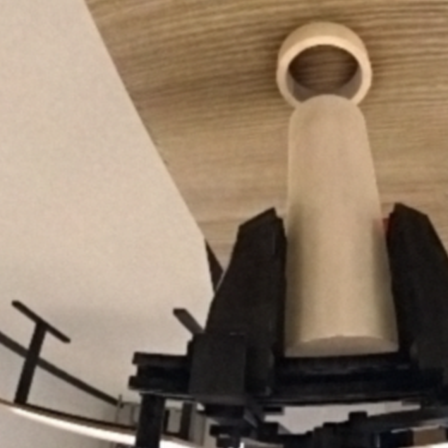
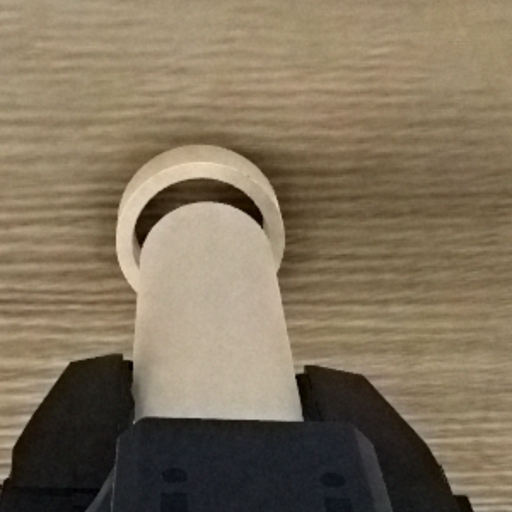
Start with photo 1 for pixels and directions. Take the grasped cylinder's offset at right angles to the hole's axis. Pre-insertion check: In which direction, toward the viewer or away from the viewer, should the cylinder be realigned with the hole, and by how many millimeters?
Toward the viewer, 5.4 mm
